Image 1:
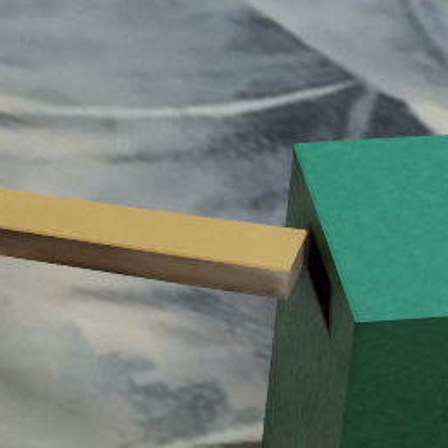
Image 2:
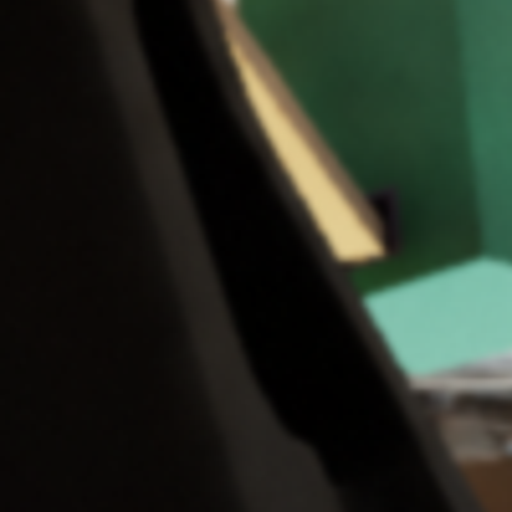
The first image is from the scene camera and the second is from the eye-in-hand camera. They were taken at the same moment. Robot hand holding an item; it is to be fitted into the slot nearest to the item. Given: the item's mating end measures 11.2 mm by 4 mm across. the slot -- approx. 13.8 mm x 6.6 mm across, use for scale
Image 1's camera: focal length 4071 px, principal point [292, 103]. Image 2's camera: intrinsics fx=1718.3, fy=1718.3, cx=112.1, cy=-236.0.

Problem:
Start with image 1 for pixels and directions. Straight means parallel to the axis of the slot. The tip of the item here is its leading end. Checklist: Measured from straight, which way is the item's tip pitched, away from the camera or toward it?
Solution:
The tip is pitched 27° toward the camera.
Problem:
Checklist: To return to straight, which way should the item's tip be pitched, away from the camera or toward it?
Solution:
The tip should be pitched 27° away from the camera.
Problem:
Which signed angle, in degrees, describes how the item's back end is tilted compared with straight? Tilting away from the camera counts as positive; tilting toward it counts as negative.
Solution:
+27°
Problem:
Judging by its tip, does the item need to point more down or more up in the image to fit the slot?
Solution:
up
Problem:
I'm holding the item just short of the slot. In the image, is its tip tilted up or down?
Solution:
Down
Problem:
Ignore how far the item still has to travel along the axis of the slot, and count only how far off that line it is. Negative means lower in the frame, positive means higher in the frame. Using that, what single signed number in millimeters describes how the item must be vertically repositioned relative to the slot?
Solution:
-2.3 mm
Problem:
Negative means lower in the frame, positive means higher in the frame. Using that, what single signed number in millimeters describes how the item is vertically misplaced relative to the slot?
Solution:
+2.3 mm
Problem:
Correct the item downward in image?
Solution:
Yes
